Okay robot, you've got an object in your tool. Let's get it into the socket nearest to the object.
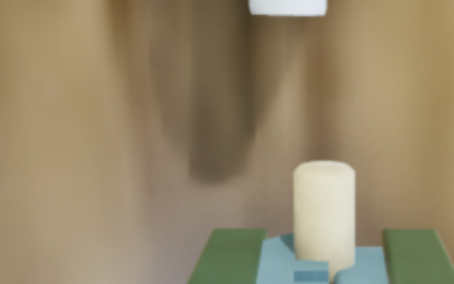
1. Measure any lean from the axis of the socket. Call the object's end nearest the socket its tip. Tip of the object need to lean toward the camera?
No

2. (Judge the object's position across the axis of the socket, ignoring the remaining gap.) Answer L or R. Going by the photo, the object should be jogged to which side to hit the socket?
L

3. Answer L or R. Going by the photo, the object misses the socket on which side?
R

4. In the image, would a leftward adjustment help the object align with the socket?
Yes
